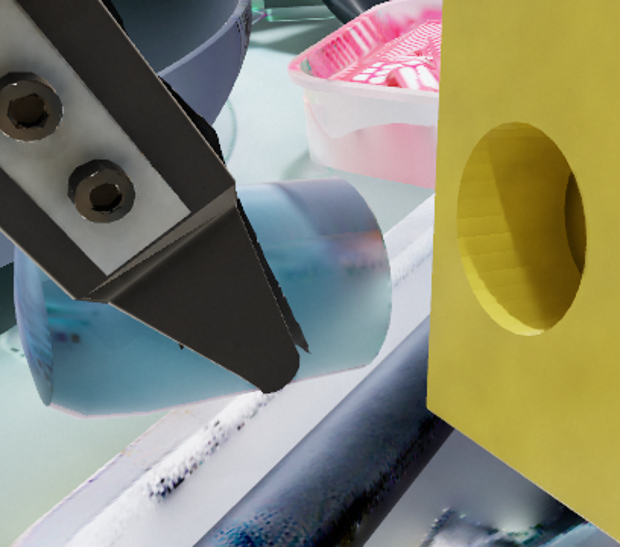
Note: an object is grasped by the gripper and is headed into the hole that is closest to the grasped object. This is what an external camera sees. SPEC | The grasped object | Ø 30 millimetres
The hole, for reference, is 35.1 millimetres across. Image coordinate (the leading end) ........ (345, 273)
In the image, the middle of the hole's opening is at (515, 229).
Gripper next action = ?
Shift the object 3.9 mm up in the image and 8.4 mm towards the camera. Then push it straight in.
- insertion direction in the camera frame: [0.82, -0.11, 0.56]
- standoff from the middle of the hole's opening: 27.4 mm
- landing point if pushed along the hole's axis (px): (488, 255)
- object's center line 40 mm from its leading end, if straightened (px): (68, 306)
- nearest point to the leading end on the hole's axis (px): (367, 244)
